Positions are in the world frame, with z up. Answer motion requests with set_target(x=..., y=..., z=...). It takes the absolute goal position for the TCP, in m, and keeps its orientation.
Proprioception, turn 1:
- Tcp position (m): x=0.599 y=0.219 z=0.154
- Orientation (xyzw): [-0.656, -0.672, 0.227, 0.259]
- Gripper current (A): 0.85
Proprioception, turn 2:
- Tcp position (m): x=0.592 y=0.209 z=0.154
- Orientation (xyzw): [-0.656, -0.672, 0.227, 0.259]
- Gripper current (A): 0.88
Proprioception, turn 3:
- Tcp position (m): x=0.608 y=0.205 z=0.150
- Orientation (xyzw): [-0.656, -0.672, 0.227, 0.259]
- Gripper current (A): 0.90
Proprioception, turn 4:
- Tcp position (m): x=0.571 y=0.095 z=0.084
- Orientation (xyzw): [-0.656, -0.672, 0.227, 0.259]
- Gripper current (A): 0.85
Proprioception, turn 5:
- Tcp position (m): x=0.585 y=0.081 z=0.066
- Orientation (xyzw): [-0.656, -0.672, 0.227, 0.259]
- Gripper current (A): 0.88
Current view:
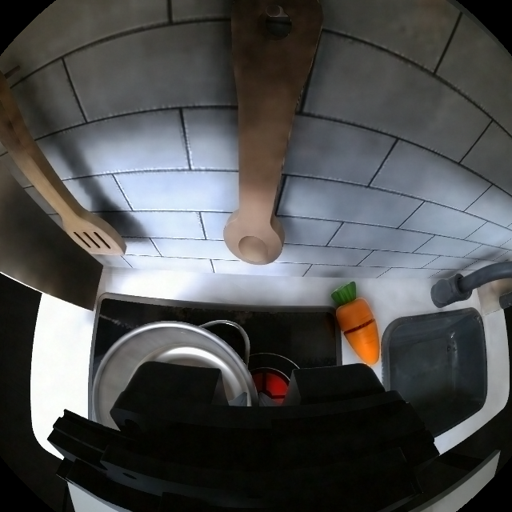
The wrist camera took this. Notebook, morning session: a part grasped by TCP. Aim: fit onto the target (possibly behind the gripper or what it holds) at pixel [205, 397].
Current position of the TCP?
x=0.585 y=0.081 z=0.066
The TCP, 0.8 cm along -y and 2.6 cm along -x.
set_target(x=0.559, y=0.073, z=0.066)
